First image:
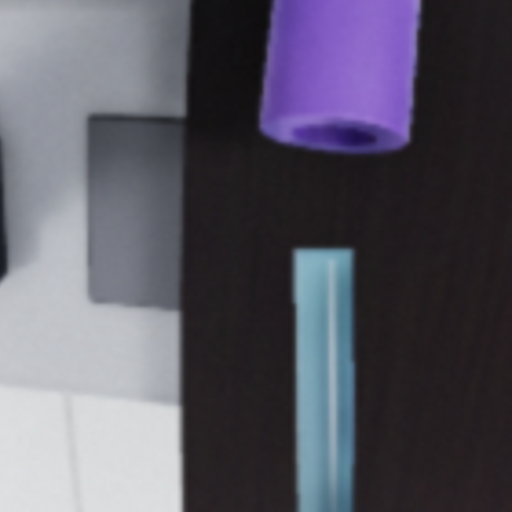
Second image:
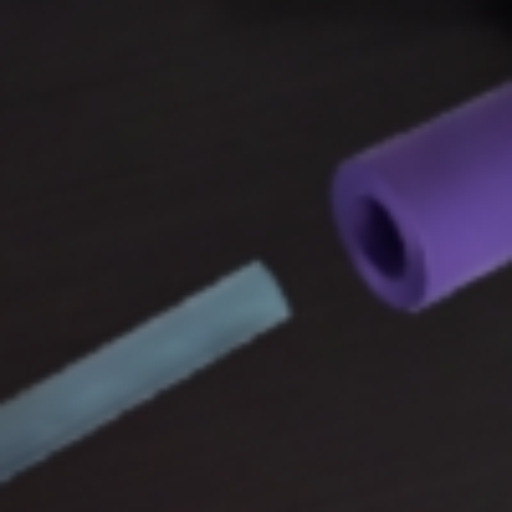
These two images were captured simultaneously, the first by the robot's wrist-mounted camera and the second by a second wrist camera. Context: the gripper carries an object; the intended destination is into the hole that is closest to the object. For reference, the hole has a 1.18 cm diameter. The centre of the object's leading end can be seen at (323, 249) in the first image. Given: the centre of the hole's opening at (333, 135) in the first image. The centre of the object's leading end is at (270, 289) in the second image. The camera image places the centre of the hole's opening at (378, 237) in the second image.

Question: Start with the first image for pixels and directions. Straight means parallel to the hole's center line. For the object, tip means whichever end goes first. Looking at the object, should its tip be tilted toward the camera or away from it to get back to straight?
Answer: away

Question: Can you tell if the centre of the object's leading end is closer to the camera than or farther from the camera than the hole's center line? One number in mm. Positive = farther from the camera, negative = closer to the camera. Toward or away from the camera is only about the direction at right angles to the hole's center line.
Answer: 0

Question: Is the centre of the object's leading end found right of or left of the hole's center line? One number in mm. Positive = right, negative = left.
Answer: 0
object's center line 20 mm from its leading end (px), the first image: (324, 396)
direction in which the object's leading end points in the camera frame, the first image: [-0.01, -0.98, -0.20]
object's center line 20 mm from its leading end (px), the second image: (125, 372)
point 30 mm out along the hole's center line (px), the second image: (169, 342)
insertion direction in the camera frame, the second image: [0.87, -0.41, 0.29]
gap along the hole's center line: 16 mm
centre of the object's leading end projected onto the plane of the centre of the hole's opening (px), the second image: (376, 236)
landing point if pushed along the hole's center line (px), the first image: (334, 136)
